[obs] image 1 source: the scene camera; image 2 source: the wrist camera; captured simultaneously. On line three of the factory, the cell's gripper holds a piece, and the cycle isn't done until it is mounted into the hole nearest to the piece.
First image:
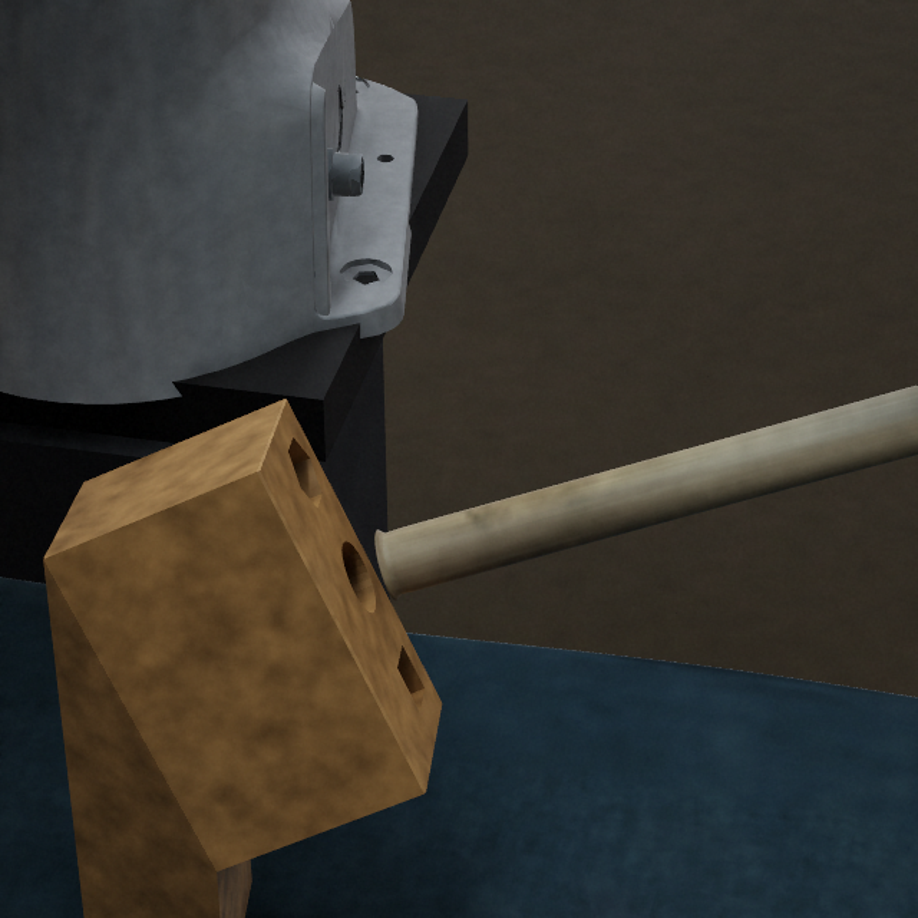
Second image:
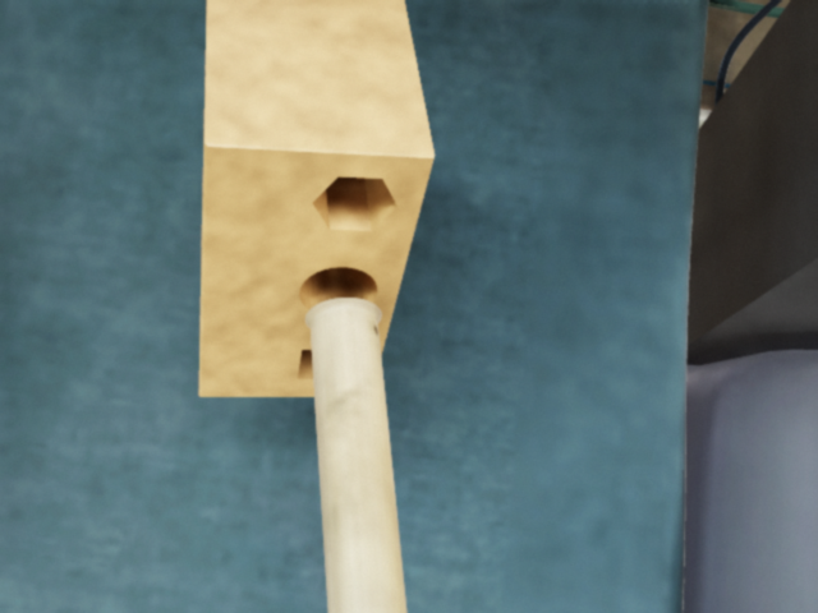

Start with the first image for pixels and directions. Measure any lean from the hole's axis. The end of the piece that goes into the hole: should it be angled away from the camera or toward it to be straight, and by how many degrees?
Away from the camera, 3°
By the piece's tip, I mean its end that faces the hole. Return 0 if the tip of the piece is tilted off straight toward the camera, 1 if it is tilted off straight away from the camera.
0
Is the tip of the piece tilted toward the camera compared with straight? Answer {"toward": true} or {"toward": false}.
{"toward": true}
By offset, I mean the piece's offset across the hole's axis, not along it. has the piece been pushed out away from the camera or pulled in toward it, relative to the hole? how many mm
pushed out away from the camera, 0.6 mm
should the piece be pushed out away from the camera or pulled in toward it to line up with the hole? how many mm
pulled in toward the camera, 0.6 mm
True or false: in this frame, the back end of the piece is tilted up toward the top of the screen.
False
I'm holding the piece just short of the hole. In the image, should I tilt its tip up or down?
Down
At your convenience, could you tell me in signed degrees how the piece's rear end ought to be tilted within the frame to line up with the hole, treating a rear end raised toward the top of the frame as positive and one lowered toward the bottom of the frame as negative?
+6°
